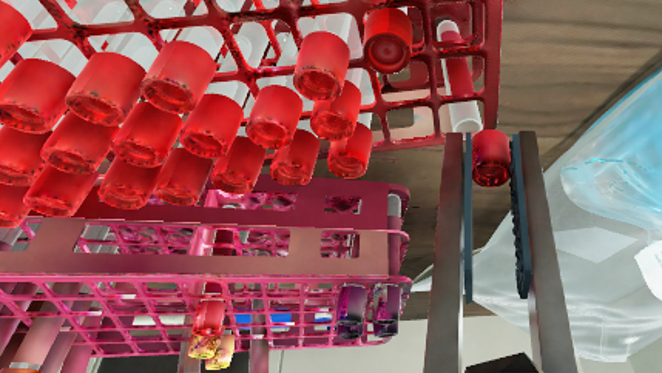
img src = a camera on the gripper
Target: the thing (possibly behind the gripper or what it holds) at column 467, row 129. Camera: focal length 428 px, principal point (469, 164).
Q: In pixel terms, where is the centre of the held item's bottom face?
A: (489, 142)
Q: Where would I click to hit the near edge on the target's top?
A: (465, 119)
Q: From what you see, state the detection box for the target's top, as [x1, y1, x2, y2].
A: [452, 118, 482, 140]
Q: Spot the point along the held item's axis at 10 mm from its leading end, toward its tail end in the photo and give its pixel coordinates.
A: (490, 162)
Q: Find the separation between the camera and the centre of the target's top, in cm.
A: 16.1 cm
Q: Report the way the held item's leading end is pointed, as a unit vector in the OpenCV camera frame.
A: [0.00, -0.75, 0.66]
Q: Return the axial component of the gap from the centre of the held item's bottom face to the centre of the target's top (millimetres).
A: 5.5 mm
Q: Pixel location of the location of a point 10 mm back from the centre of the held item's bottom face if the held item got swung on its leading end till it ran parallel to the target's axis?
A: (494, 162)
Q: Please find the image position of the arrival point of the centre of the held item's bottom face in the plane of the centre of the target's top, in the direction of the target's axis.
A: (487, 132)
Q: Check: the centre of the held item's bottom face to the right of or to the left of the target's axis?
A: right
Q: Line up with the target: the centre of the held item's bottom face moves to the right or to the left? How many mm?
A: left, 6.9 mm
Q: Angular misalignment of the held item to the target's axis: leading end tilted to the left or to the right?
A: right
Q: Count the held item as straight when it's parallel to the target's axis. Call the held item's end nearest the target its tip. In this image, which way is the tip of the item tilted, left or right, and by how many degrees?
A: Right, 9 degrees
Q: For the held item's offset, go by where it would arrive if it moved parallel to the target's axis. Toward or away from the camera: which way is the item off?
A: Away from the camera
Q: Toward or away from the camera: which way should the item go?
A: Toward the camera
